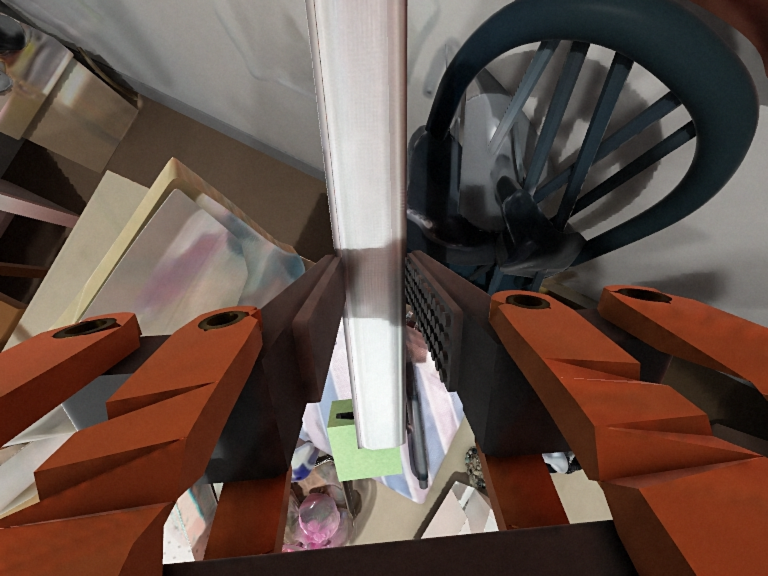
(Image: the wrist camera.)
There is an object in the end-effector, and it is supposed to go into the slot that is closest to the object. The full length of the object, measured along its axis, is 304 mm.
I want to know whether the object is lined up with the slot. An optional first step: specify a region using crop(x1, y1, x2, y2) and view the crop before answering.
crop(260, 310, 520, 570)
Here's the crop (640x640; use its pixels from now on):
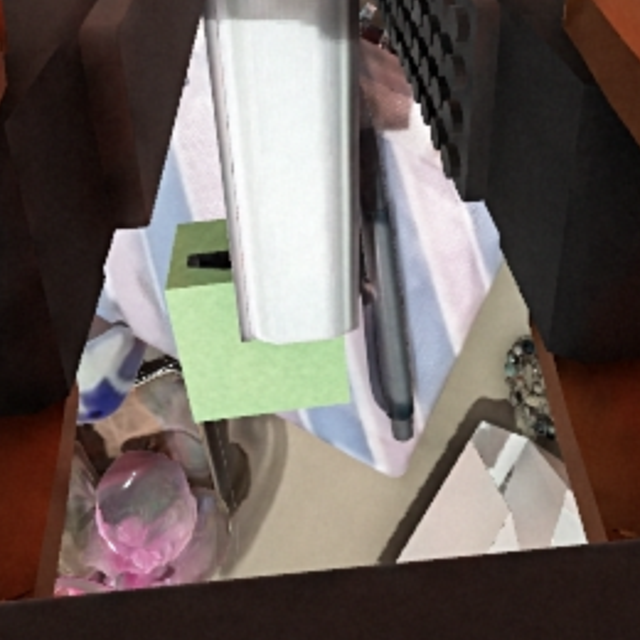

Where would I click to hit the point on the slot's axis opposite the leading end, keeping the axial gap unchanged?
(249, 249)

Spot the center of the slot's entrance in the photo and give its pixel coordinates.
(251, 256)

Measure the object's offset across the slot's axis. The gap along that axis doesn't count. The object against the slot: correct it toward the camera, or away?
away

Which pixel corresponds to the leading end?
(300, 336)

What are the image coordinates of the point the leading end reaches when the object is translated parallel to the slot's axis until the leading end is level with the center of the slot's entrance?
(301, 344)

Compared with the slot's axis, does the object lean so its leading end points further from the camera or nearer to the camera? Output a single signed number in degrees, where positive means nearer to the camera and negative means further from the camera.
-4

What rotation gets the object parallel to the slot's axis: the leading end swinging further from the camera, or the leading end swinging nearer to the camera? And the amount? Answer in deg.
Nearer, 4°

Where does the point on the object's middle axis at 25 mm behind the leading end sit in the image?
(296, 269)
